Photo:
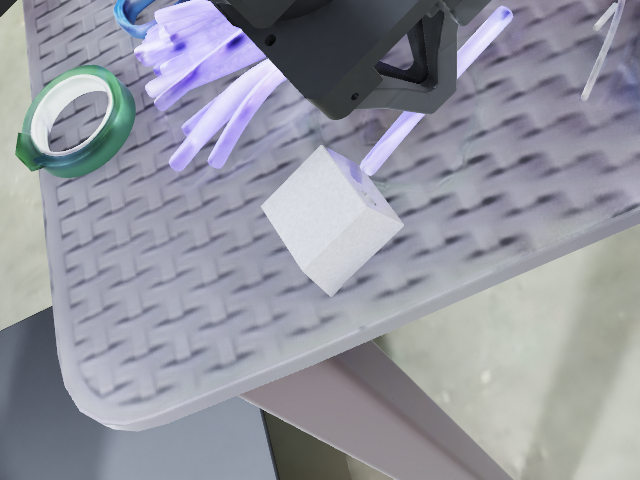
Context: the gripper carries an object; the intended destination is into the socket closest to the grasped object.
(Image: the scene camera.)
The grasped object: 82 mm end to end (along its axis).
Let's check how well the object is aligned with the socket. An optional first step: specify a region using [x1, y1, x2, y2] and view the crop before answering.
[290, 110, 410, 230]
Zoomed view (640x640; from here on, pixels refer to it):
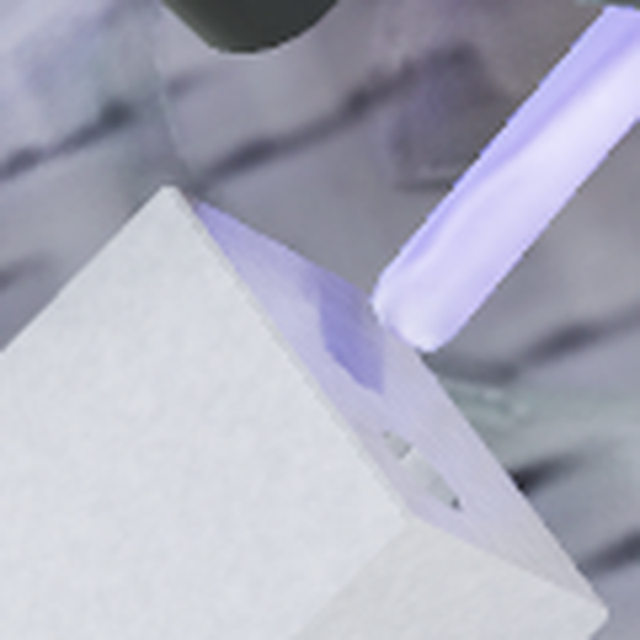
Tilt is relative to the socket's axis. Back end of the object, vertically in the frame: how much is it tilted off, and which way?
4°, up
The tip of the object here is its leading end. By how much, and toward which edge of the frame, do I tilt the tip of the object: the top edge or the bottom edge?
4° toward the top edge
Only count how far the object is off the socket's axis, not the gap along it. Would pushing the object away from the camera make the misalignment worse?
Yes
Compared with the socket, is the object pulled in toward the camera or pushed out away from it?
Pushed out
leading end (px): [393, 333]
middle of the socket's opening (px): [421, 469]
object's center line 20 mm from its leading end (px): [576, 128]
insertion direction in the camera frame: [-0.68, 0.67, 0.28]
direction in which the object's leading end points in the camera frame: [-0.65, 0.73, 0.20]
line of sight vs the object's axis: 83°
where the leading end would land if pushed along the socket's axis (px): [348, 378]
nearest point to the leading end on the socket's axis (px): [467, 424]
